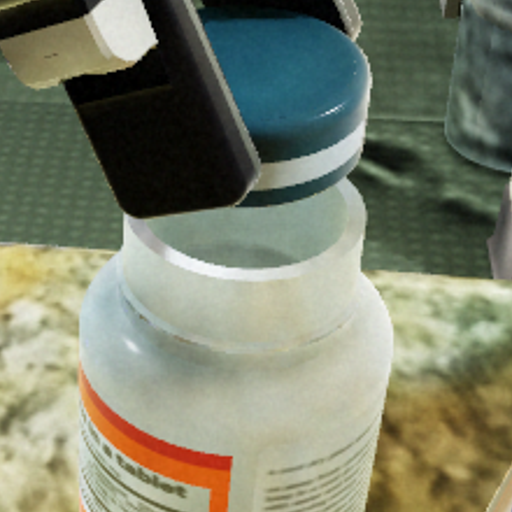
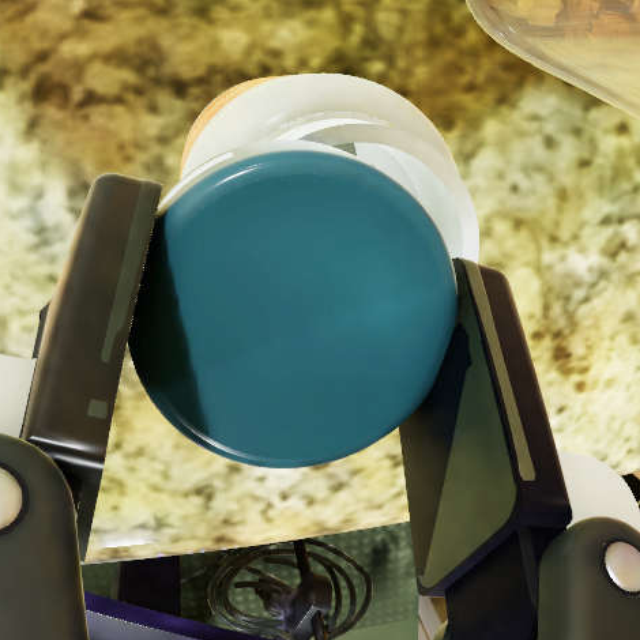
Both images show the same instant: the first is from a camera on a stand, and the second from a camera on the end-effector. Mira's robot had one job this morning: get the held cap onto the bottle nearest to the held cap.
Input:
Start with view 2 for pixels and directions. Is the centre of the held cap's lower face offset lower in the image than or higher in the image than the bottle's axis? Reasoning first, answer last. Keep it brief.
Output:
Leading end at x=282, y=289, bottle at x=358, y=255
Gap along the axis ≈ 5.1 mm
Pushed straight on, it lands at x=277, y=278
Its miss has a component of 20.2 px toward the bottom of the picture
Scale that way ≈ 7.05 px/mm
Offset = 20.2 / 7.05 = 2.9 mm
Answer: lower
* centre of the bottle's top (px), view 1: x=242, y=206
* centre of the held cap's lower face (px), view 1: x=234, y=137
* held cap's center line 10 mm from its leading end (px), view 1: x=237, y=83
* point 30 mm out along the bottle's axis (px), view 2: x=427, y=328
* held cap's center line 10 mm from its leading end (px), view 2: x=293, y=314
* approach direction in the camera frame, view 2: [-0.16, -0.32, 0.93]
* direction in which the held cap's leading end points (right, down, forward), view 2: [-0.16, -0.33, 0.93]
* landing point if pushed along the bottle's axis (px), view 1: x=231, y=164
